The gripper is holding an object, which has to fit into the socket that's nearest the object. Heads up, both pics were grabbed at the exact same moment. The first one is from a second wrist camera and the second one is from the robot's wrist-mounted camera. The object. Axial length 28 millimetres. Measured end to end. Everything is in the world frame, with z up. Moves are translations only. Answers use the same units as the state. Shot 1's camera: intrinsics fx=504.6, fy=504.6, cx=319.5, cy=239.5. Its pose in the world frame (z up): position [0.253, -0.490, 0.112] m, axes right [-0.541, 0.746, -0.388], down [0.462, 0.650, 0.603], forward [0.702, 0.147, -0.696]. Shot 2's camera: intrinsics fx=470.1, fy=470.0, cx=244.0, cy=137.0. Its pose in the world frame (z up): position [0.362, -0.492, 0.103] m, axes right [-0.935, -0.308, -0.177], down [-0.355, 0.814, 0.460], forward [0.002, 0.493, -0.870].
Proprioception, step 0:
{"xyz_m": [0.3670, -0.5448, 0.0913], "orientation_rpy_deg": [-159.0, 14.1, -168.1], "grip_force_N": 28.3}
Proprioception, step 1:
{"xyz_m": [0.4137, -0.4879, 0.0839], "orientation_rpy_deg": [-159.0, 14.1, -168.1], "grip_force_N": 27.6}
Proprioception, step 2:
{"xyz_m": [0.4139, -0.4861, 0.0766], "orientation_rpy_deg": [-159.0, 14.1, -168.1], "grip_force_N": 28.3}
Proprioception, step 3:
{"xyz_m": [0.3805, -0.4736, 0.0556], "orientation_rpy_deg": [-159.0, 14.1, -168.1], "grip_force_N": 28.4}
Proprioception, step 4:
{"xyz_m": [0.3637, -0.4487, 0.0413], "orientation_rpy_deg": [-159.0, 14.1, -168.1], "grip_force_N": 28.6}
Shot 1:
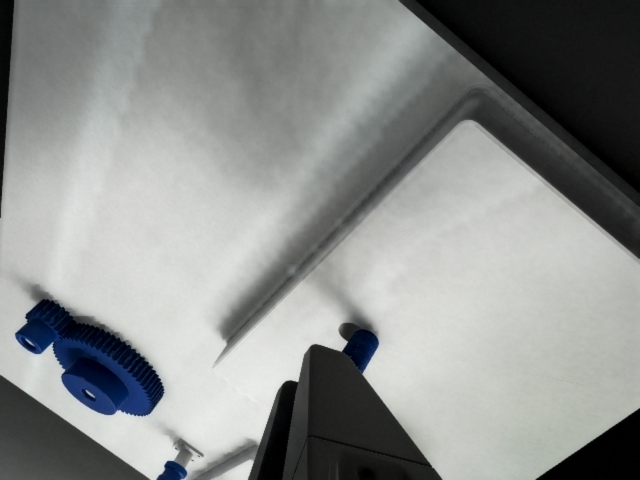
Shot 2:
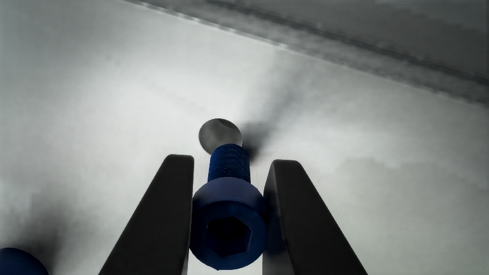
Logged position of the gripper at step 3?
[0.3805, -0.4736, 0.0556]
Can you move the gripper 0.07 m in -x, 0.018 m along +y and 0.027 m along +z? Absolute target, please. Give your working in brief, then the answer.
Now at [0.3637, -0.4487, 0.0413]
Move by [-0.0700, 0.0180, 0.0270]
x: 0.3637 - 0.0700 = 0.2937
y: -0.4487 + 0.0180 = -0.4307
z: 0.0413 + 0.0270 = 0.0683
Final answer: [0.2937, -0.4307, 0.0683]
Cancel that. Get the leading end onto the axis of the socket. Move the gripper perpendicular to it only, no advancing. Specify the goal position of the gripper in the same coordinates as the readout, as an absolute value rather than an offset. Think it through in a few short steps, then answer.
Now at [0.3637, -0.4487, 0.0413]
Move by [0.0034, -0.0034, 0.0000]
x: 0.3637 + 0.0034 = 0.3671
y: -0.4487 - 0.0034 = -0.4521
z: 0.0413 + 0.0000 = 0.0413
Final answer: [0.3671, -0.4521, 0.0413]
